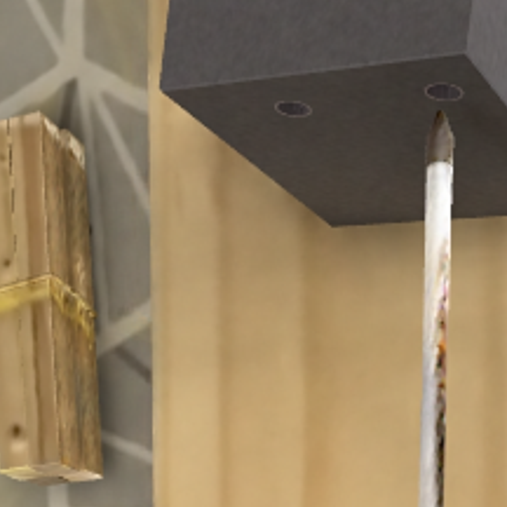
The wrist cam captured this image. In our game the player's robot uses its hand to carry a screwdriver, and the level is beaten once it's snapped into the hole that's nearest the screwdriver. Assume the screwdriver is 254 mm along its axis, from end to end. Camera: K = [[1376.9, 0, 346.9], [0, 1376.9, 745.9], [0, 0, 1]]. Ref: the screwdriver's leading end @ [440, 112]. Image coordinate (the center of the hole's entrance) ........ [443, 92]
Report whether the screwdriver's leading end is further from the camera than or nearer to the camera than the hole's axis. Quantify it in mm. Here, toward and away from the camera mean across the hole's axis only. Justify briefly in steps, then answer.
Leading end at [440, 112], hole at [443, 92]
Gap along the axis ≈ 5.7 mm
Pushed straight in, it lands at [443, 83]
Its miss has a component of 8.5 px nearer to the camera
Scale that way ≈ 2.33 px/mm
Offset = 8.5 / 2.33 = 3.6 mm
=> 3.6 mm nearer

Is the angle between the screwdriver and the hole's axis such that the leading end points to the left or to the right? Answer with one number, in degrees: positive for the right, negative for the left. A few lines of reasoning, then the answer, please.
Leading end at [440, 112]
50 mm back along its center line: [441, 341]
If it were straight, that would be at [409, 366]
The difference has a component of 28.6 px to the right
At about 5.18 px/mm, that's 28.6 / 5.18 = 5.5 mm
Its rear end leans asin(5.5 / 50) = 6° that way, so its leading end points to the left
=> -6

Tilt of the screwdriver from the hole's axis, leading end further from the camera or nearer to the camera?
further
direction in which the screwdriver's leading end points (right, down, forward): [0.01, -0.97, 0.23]
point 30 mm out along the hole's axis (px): [425, 242]
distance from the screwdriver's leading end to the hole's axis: 3.6 mm
